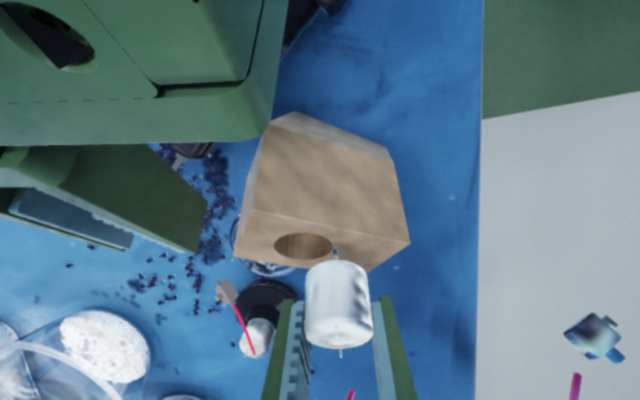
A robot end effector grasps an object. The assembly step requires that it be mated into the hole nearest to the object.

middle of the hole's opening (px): [303, 247]
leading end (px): [335, 249]
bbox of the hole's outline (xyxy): [273, 232, 333, 259]
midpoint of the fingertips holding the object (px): [338, 321]
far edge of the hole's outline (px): [304, 259]
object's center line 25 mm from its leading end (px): [337, 305]
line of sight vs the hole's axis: 64°
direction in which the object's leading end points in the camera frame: [0.01, -0.69, 0.73]
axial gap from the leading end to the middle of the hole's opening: 3.8 mm
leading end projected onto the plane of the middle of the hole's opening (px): [334, 241]

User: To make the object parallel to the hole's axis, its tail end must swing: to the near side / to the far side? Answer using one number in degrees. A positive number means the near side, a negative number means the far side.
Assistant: -11

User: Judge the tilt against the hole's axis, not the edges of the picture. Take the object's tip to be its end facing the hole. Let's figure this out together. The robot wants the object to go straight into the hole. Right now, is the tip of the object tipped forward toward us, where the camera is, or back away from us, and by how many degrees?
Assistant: Back away from us, 11 degrees.

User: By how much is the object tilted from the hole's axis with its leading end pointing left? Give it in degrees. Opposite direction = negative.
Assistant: -1

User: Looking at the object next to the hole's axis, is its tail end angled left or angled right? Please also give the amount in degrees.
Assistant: 1° left

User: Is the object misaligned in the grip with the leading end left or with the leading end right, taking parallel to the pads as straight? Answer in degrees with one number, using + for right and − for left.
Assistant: -1

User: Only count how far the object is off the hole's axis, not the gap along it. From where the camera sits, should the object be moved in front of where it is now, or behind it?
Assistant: behind

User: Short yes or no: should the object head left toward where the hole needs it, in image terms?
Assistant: Yes

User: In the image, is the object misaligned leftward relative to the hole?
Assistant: No
